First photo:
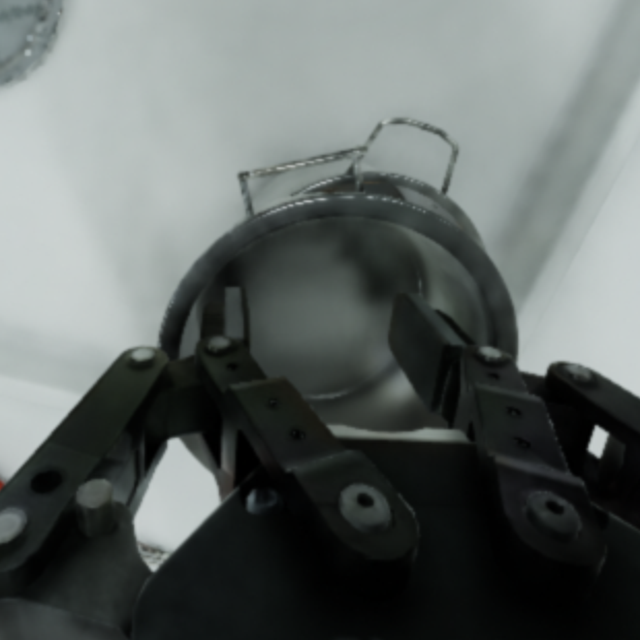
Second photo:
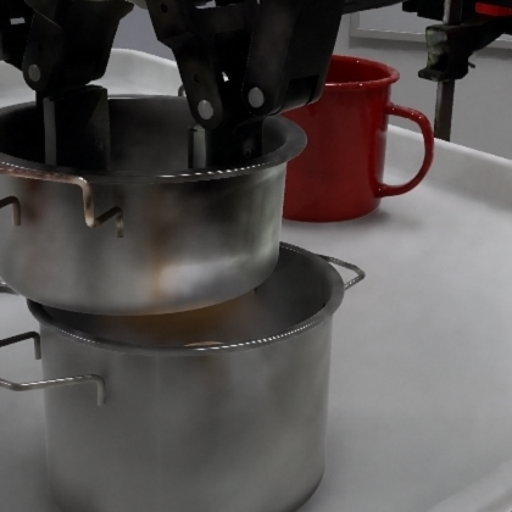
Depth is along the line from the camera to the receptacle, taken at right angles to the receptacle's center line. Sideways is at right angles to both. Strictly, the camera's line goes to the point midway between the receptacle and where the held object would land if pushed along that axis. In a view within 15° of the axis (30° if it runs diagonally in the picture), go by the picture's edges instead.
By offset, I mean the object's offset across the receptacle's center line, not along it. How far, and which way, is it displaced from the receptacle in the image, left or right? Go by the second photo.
15 mm left
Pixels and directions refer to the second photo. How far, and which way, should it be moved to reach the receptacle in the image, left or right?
15 mm right
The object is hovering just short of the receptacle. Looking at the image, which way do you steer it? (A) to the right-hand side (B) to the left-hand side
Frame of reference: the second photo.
A
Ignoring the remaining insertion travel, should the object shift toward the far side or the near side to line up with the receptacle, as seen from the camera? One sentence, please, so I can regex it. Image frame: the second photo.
It should shift toward the near side.
